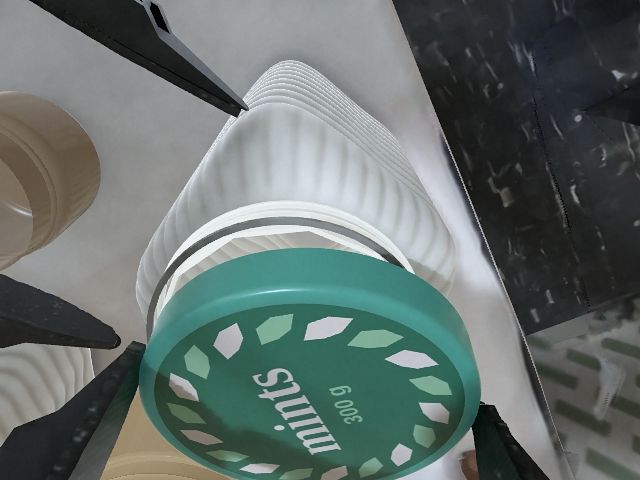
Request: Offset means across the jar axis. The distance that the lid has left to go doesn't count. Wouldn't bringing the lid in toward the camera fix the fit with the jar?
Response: No

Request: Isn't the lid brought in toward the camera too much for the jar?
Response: Yes

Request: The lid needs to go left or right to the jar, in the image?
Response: Left

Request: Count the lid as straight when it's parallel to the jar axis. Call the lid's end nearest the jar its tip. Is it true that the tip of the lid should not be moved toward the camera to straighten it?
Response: Yes
